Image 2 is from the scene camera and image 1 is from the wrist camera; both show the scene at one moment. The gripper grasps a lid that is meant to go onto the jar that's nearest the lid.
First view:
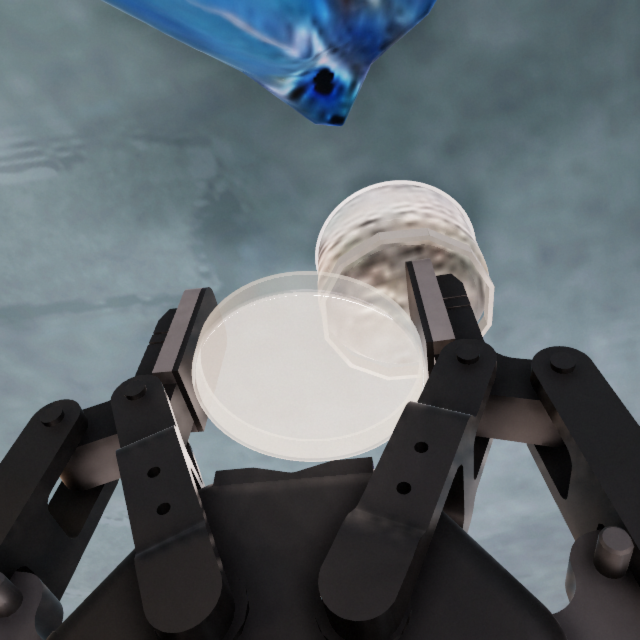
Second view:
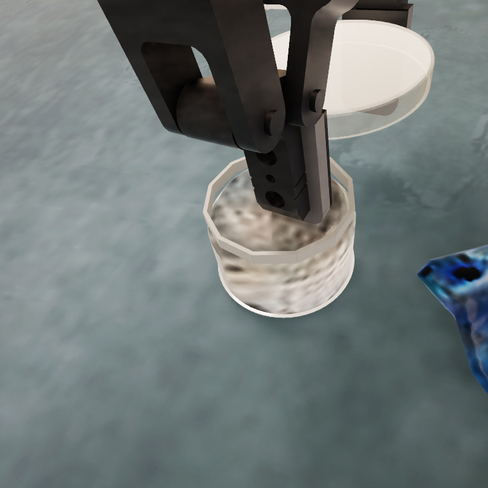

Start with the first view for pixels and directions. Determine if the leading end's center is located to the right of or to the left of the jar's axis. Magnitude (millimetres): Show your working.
Leading end at (309, 366), jar at (407, 313)
Gap along the axis ≈ 26.6 mm
Pushed straight on, it lands at (311, 309)
Its miss has a component of 94.8 px to the left
Scale that way ≈ 3.37 px/mm
Offset = 94.8 / 3.37 = 28.1 mm
So: 28.1 mm left
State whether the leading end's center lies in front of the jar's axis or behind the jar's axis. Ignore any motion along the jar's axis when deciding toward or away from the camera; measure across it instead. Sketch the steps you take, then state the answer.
The first view: leading end at (309, 366), jar at (407, 313)
The second view: leading end at (330, 84), jar at (277, 195)
Let g be the gap along the axis, d the offset away from the first view's camera, and s the offset to the right in the first view
s ≈ -28.1 mm
In the first view it looks 8.2 mm out along the axis: 0.57 g + 0.81 d + 0.11 s = 8.2
In the second view it looks 20.6 mm across the axis (right is positive): -0.8 d - 0.6 s = 20.6
Solving: g = 26.5 mm, d = -4.7 mm
So: In front
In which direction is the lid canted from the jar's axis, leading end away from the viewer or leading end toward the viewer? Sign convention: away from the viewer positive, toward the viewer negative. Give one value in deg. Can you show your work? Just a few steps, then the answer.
Leading end at (309, 366)
10 mm back along its center line: (308, 393)
If it were straight, that would be at (309, 391)
The difference has a component of 1.4 px away from the viewer
At about 3.08 px/mm, that's 1.4 / 3.08 = 0.5 mm
Its tail end leans asin(0.5 / 10) = 3° that way, so its leading end points toward the viewer
So: -3
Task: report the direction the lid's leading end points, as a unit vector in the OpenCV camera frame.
[0.02, -0.61, 0.79]
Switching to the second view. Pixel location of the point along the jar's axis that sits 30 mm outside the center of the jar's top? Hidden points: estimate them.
(269, 121)
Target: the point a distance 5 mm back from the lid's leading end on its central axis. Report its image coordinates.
(330, 69)
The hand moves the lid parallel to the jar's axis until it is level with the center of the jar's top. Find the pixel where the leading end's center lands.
(329, 151)
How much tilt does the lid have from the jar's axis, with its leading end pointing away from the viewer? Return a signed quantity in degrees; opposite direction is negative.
-2
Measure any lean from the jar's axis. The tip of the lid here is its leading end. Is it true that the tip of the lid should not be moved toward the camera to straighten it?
Yes
